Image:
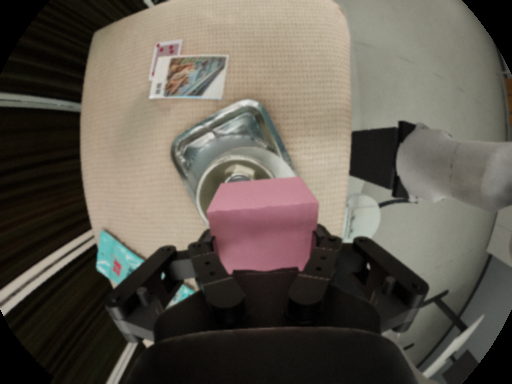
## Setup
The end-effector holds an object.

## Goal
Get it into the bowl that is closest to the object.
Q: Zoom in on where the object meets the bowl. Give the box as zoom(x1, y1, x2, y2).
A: zoom(170, 100, 360, 290)
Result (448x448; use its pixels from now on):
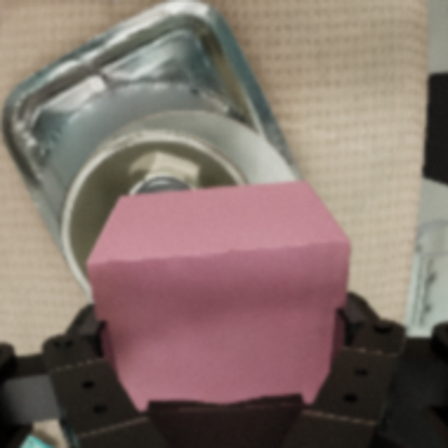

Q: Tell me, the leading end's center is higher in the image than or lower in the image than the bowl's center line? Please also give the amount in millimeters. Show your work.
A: Leading end at [217, 270], bowl at [158, 233]
Gap along the axis ≈ 118.5 mm
Pushed straight in, it lands at [211, 208]
Its miss has a component of 25.1 px toward the top of the picture
Scale that way ≈ 1.49 px/mm
Offset = 25.1 / 1.49 = 16.8 mm
=> 16.8 mm higher

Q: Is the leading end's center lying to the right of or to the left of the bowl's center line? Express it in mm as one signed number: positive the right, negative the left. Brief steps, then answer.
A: Leading end at [217, 270], bowl at [158, 233]
Gap along the axis ≈ 118.5 mm
Pushed straight in, it lands at [211, 208]
Its miss has a component of 52.7 px to the right
Scale that way ≈ 1.53 px/mm
Offset = 52.7 / 1.53 = 34.4 mm
=> 34.4

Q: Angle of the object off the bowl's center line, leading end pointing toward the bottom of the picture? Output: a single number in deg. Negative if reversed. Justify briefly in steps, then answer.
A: Leading end at [217, 270]
50 mm back along its center line: [222, 347]
If it were straight, that would be at [223, 327]
The difference has a component of 20.3 px toward the bottom of the picture
At about 2.9 px/mm, that's 20.3 / 2.9 = 7.0 mm
Its back end leans asin(7.0 / 50) = 8° that way, so its leading end points toward the top of the picture
=> -8
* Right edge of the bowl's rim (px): [252, 233]
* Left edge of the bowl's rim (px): [68, 233]
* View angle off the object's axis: 28°
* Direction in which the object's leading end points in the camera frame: [0.00, -0.36, 0.93]
